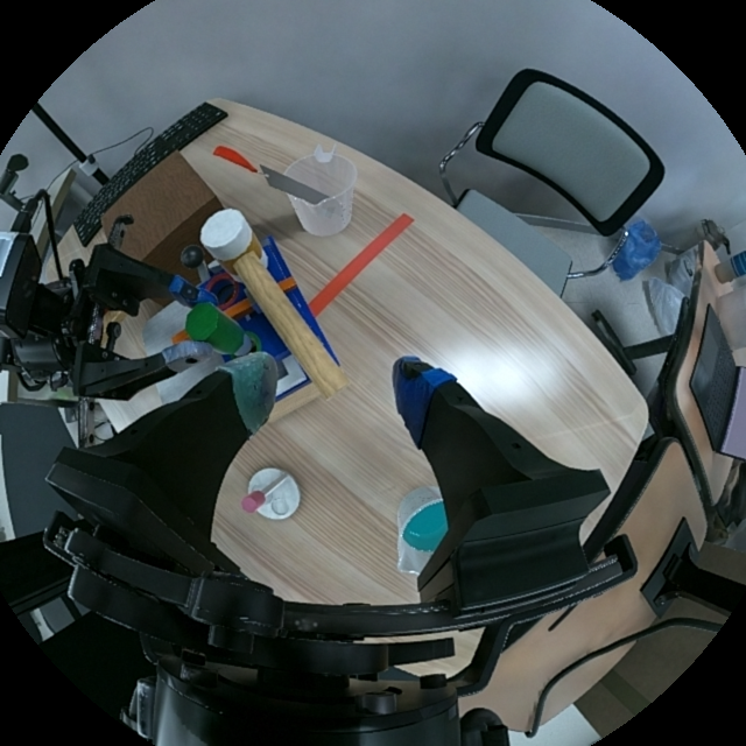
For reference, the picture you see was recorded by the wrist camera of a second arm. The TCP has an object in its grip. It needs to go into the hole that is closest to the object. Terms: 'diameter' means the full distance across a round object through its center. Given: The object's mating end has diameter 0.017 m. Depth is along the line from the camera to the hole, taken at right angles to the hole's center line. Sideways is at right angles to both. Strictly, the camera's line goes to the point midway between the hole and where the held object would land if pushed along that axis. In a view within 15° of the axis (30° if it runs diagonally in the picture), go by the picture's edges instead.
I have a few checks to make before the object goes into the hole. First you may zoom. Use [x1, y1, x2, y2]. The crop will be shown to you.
[170, 290, 290, 410]
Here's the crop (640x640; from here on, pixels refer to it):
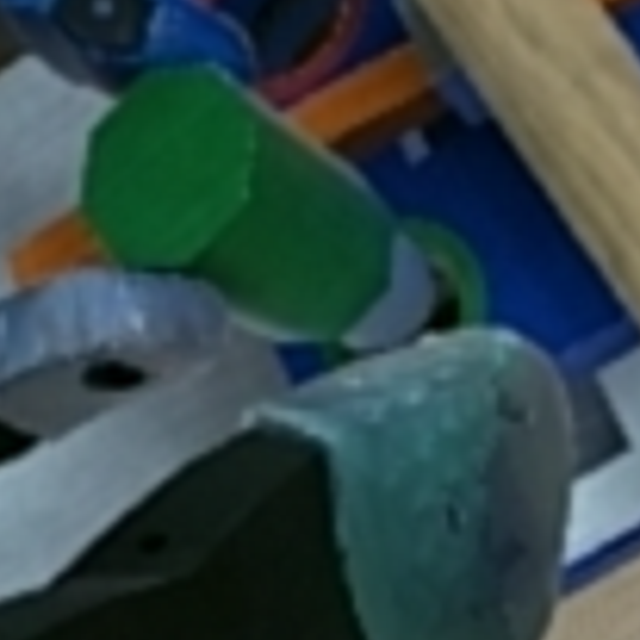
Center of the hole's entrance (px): (398, 311)
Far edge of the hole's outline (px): (346, 281)
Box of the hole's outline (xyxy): [337, 243, 462, 379]
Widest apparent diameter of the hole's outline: 140 px
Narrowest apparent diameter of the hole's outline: 121 px
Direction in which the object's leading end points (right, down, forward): [-0.02, 0.14, 0.99]
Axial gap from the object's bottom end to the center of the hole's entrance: 0.003 m
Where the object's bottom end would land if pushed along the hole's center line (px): (394, 301)
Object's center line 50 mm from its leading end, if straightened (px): (224, 202)
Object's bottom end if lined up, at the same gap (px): (392, 307)
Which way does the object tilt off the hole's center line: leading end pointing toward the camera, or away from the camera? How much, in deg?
Toward, 1 degree
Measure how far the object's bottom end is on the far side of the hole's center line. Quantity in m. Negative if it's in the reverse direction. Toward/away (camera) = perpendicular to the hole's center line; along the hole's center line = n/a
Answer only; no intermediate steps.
0.001
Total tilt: 1 degree
